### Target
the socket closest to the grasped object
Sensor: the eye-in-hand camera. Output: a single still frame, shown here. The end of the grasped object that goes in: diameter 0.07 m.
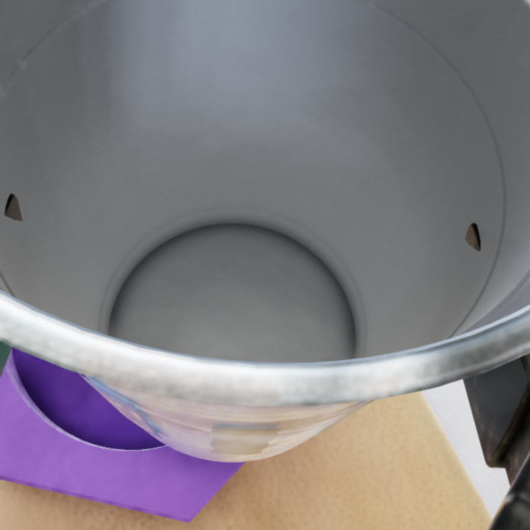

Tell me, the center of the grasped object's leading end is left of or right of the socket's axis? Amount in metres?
0.0258 m right
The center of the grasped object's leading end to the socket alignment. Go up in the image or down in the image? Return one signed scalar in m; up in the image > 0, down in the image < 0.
0.0057
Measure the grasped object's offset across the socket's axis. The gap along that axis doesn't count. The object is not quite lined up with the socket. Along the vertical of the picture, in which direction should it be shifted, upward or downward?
Upward
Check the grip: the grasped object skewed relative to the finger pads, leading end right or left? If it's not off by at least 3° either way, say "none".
none
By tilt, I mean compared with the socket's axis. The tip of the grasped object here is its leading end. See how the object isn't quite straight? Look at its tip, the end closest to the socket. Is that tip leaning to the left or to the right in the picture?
Right
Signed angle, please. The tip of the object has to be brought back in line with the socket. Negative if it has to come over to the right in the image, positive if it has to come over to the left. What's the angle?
5°
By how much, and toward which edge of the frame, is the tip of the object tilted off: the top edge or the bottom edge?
11° toward the bottom edge
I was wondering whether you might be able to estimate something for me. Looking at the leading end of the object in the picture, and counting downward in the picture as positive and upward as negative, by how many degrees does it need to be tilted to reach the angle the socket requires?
-11°
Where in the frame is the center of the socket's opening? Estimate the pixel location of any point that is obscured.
x=136, y=316
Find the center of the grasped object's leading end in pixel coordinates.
x=234, y=334
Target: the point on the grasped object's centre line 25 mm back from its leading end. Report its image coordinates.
x=237, y=299
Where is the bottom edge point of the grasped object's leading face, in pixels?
x=232, y=462
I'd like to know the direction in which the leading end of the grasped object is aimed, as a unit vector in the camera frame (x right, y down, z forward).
[-0.11, 0.39, 0.91]
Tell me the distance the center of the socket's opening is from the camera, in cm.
19.2 cm
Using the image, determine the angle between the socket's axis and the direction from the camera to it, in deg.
10
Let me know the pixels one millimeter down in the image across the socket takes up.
3.6
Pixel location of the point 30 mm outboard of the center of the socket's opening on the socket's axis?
x=133, y=293
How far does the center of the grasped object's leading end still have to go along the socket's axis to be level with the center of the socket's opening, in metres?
Hard to tell when looking along the axis: about 0.0040 to 0.0240 m. A side view would settle it.
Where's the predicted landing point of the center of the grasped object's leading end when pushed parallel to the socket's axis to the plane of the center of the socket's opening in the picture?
x=230, y=340
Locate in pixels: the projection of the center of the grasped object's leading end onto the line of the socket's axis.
x=135, y=309
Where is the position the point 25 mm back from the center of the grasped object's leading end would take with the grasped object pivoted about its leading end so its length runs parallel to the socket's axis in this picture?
x=246, y=318
